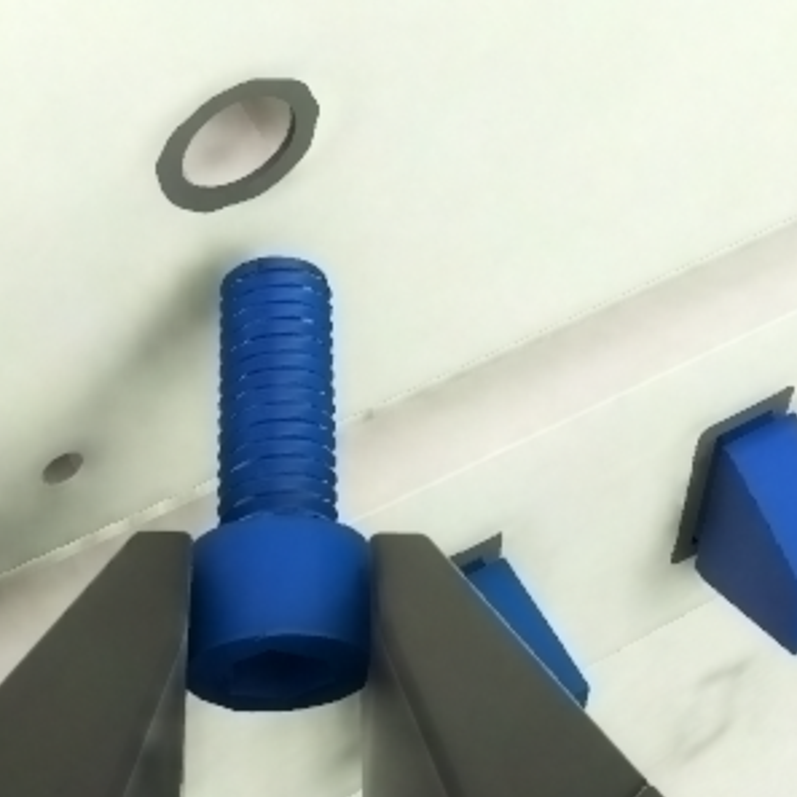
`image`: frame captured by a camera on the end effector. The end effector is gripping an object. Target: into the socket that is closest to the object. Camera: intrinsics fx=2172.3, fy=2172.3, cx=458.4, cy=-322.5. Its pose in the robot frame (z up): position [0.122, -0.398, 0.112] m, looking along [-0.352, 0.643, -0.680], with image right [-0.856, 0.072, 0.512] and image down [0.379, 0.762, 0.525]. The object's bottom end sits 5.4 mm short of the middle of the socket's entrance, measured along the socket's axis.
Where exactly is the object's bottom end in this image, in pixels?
[275, 285]
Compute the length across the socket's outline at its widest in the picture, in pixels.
129
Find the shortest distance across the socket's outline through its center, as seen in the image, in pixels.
76
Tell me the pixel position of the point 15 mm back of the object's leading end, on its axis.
[277, 481]
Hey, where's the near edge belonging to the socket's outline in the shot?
[219, 111]
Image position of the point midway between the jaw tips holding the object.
[294, 572]
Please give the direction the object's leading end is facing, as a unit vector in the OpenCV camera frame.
[-0.07, -0.70, 0.71]
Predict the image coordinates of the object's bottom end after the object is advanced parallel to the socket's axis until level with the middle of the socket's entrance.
[243, 234]
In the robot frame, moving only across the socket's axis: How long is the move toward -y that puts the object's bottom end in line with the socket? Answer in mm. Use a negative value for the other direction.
9.9
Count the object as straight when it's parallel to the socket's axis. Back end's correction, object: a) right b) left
a
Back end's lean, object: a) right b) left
b
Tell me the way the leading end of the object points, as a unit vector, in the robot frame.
[-0.46, -0.08, -0.89]
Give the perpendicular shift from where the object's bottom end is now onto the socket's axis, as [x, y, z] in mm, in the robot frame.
[-1.2, -9.9, 0.0]
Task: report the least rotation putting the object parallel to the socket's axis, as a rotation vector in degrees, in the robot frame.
[4, -27, 0]
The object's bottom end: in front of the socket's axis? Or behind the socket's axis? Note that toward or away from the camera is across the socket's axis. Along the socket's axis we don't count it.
behind
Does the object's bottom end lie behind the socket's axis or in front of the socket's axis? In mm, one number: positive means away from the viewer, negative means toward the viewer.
9.4
